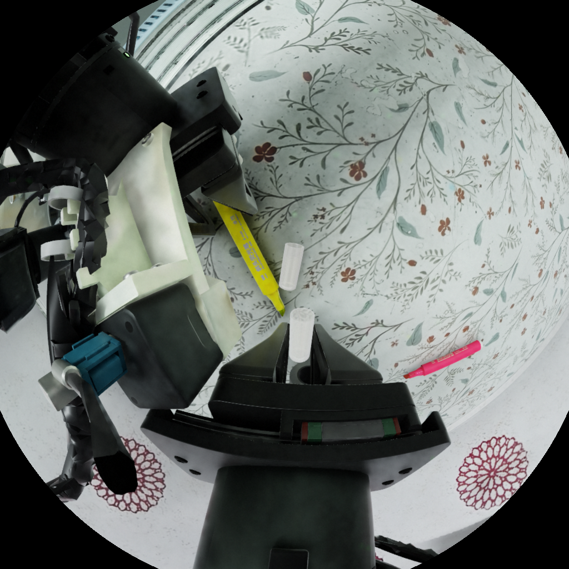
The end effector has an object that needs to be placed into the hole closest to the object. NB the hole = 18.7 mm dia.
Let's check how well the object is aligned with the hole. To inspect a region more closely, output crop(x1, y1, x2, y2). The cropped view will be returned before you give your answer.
crop(220, 270, 340, 390)
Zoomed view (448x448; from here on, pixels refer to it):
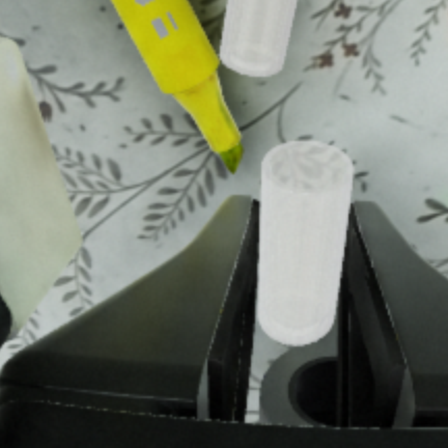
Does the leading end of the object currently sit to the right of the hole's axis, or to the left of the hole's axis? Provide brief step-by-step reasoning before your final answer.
Leading end at (295, 317), hole at (339, 392)
Gap along the axis ≈ 20.9 mm
Pushed straight in, it lands at (289, 388)
Its miss has a component of 49.4 px to the left
Scale that way ≈ 4.81 px/mm
Offset = 49.4 / 4.81 = 10.3 mm
Answer: left
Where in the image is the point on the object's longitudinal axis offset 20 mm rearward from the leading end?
(302, 240)
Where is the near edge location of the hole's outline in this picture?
(336, 426)
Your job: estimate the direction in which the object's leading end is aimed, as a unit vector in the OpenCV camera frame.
[-0.01, 0.88, 0.47]
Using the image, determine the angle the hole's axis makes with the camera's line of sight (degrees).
41
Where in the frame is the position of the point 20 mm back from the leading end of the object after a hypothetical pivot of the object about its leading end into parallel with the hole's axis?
(301, 236)
